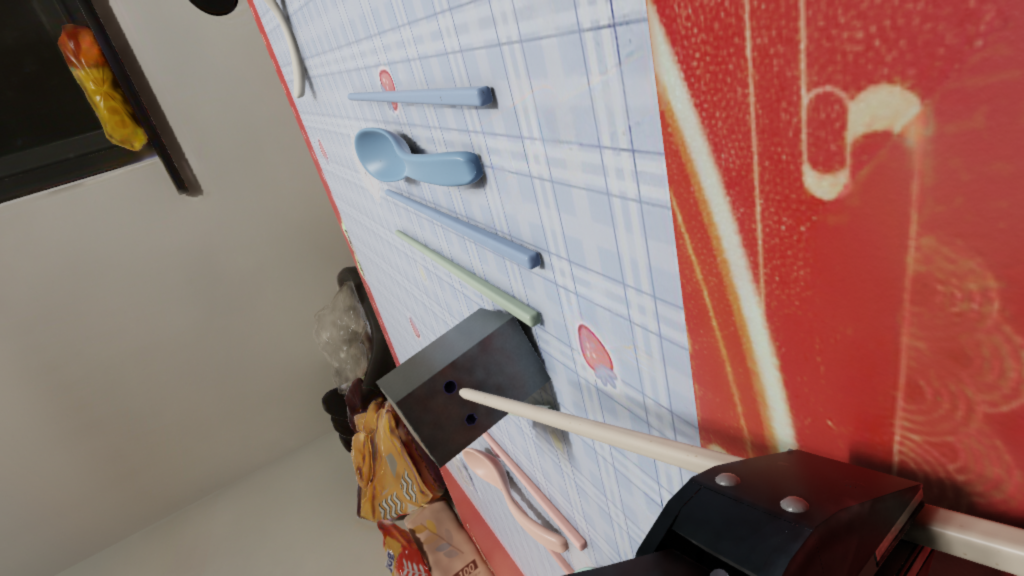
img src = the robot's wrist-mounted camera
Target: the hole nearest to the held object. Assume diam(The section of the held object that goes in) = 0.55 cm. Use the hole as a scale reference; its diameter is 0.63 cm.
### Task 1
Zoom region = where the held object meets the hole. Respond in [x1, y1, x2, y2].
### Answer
[420, 350, 520, 450]
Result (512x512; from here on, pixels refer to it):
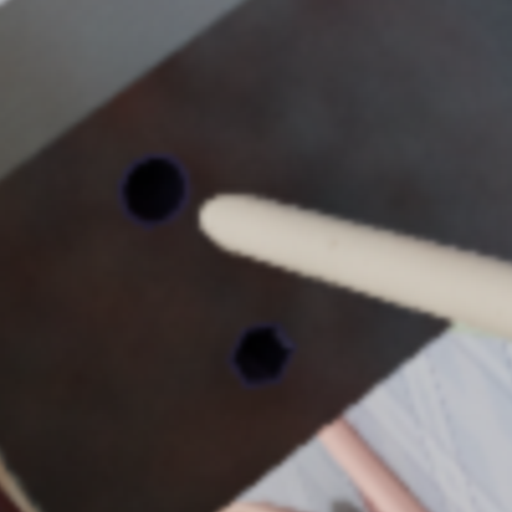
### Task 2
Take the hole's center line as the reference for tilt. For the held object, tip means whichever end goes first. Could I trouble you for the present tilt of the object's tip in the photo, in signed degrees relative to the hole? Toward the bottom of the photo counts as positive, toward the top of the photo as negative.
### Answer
+3°
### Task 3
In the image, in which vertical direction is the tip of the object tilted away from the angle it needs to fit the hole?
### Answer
Down
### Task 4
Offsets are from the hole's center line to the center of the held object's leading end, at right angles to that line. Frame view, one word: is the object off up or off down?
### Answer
up
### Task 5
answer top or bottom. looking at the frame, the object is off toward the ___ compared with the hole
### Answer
top
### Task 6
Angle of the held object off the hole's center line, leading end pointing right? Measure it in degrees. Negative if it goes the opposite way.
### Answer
-12
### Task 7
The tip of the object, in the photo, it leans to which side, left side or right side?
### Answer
left
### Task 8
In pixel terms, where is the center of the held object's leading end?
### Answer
(207, 213)
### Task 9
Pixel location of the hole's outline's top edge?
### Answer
(154, 159)
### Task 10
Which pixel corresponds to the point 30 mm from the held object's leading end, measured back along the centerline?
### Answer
(389, 265)
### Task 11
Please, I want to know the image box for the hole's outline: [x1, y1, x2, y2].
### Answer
[124, 159, 184, 221]
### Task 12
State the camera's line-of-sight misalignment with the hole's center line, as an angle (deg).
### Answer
22°
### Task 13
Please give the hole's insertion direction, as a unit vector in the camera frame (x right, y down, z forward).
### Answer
[-0.41, -0.05, 0.91]
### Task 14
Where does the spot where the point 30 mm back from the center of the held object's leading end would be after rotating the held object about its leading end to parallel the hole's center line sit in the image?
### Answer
(322, 293)
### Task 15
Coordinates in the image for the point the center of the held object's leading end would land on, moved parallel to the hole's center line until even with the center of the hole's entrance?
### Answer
(131, 162)
